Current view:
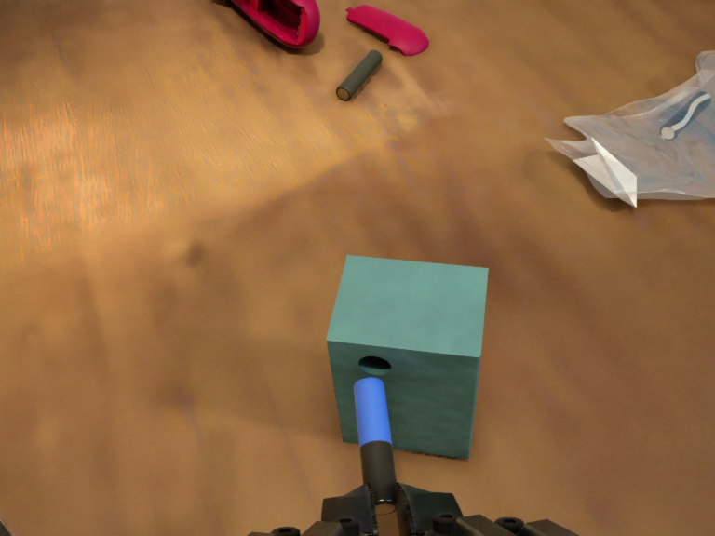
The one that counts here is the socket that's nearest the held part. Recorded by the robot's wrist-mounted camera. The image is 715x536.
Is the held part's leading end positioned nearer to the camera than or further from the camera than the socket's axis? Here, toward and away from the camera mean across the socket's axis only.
further
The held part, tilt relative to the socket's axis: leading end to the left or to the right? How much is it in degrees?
15 degrees left
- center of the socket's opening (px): (374, 365)
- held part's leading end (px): (368, 382)
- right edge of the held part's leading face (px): (383, 381)
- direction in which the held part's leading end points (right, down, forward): [-0.09, -0.76, 0.65]
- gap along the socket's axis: 0.0050 m
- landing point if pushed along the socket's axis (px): (370, 369)
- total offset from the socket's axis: 0.0032 m
